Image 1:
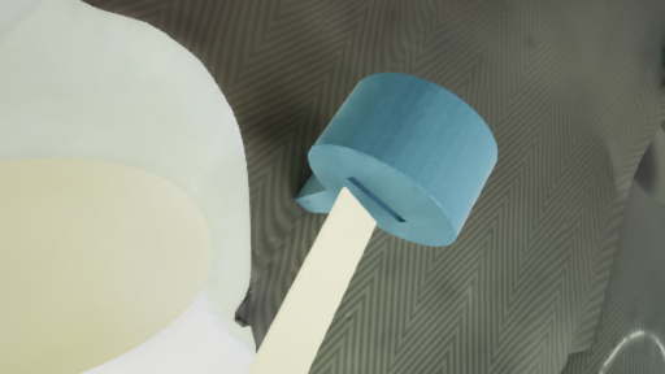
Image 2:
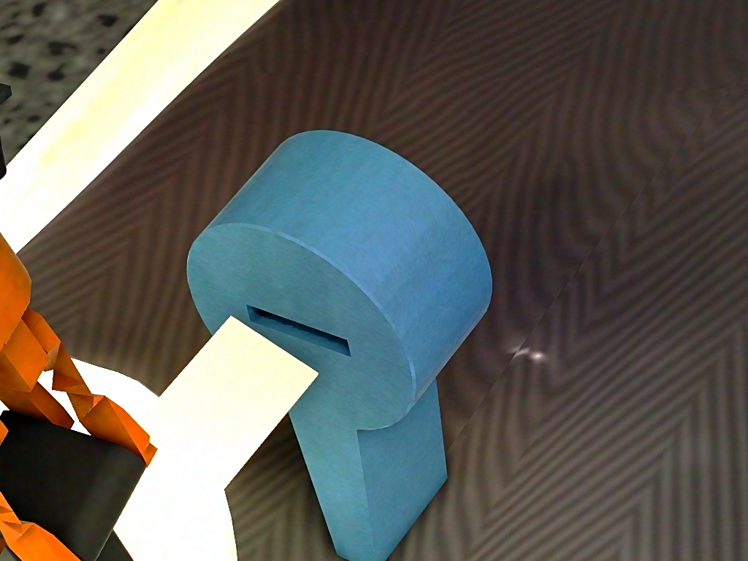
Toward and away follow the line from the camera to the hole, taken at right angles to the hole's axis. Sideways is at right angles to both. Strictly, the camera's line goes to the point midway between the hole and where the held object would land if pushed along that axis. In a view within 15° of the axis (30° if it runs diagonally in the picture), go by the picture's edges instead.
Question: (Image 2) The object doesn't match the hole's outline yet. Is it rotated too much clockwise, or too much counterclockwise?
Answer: It's rotated too much clockwise.
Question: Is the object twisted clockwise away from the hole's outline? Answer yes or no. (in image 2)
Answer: Yes
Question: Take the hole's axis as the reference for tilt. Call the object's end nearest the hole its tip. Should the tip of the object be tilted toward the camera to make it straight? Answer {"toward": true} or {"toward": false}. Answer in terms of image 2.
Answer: {"toward": true}
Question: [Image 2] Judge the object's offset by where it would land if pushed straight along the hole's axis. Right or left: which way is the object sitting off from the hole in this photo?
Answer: left
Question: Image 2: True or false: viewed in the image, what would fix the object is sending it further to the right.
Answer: True
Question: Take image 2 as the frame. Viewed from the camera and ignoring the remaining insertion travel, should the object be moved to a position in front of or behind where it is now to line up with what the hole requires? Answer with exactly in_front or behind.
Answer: in_front
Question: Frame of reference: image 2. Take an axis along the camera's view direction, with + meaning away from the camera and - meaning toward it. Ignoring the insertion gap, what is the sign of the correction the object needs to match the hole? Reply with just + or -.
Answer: -
